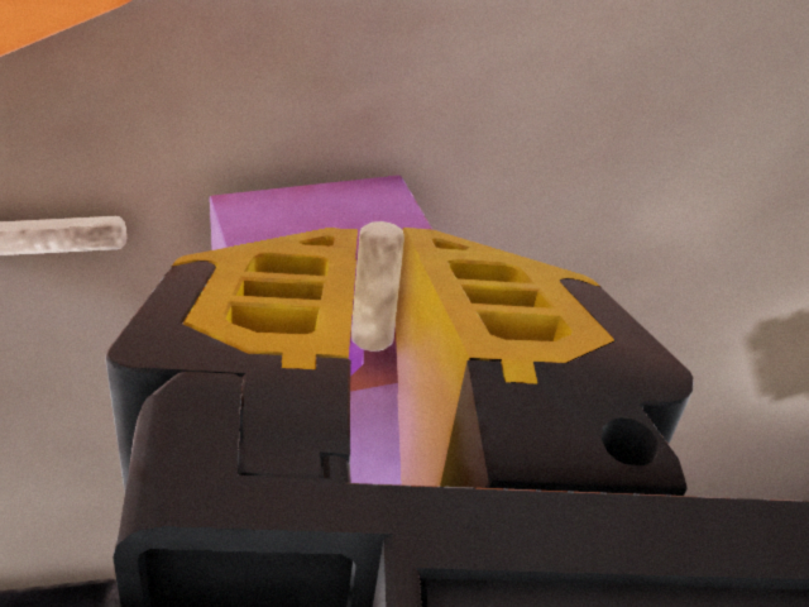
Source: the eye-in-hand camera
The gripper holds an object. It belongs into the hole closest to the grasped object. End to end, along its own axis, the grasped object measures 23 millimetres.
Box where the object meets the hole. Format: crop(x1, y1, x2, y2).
crop(240, 160, 530, 450)
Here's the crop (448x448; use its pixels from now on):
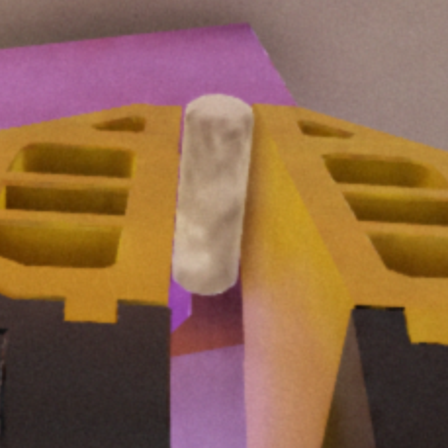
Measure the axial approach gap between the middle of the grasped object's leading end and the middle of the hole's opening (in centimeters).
0.44 cm
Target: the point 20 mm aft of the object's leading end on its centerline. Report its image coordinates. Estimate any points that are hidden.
[218, 129]
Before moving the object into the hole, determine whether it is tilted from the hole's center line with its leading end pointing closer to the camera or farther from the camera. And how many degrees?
closer, 12 degrees
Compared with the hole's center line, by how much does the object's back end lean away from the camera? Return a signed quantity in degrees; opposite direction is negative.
12
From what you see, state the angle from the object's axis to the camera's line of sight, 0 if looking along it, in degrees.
58 degrees
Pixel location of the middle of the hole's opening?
[140, 300]
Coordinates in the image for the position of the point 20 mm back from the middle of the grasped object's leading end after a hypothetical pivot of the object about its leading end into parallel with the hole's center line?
[217, 149]
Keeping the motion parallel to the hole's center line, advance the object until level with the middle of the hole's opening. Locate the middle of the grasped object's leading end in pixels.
[200, 308]
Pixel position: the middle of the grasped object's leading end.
[203, 281]
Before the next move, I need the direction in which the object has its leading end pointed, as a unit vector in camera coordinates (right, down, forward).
[-0.10, 0.87, 0.49]
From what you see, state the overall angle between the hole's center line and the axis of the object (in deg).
12 degrees
